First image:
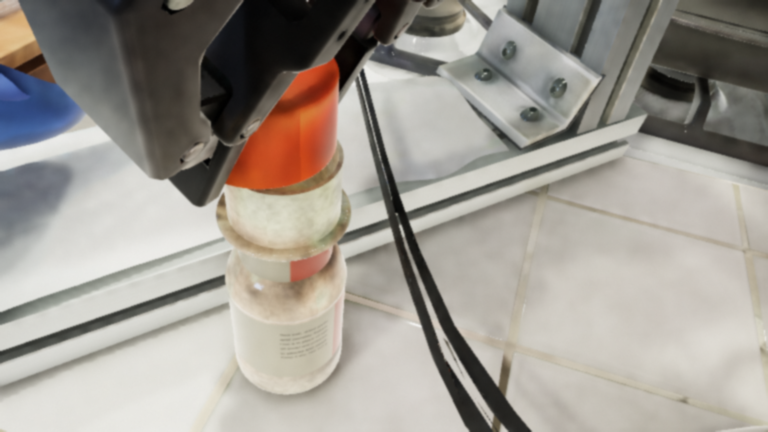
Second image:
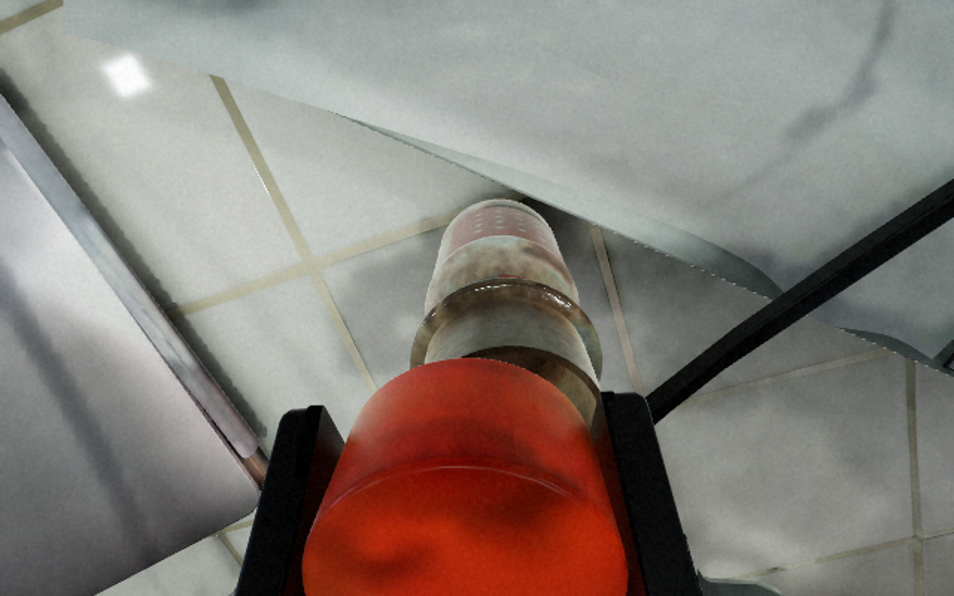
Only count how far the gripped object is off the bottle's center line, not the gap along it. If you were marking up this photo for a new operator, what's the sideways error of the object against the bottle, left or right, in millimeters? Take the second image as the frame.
Left, 7.4 mm
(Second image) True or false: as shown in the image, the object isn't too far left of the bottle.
False
